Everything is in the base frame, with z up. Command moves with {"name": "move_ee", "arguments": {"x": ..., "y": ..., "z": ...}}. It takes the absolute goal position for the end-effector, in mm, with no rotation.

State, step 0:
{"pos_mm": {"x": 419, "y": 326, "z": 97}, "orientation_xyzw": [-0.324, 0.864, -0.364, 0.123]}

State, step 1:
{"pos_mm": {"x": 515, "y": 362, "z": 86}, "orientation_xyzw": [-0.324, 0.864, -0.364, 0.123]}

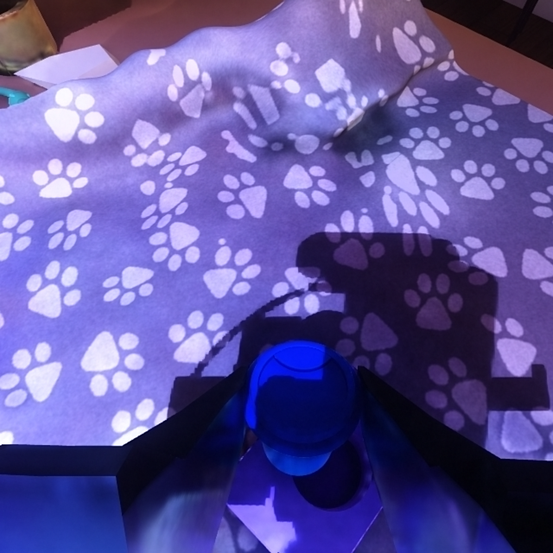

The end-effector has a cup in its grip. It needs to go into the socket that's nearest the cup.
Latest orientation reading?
[-0.324, 0.864, -0.364, 0.123]

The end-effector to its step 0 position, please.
{"name": "move_ee", "arguments": {"x": 419, "y": 326, "z": 97}}
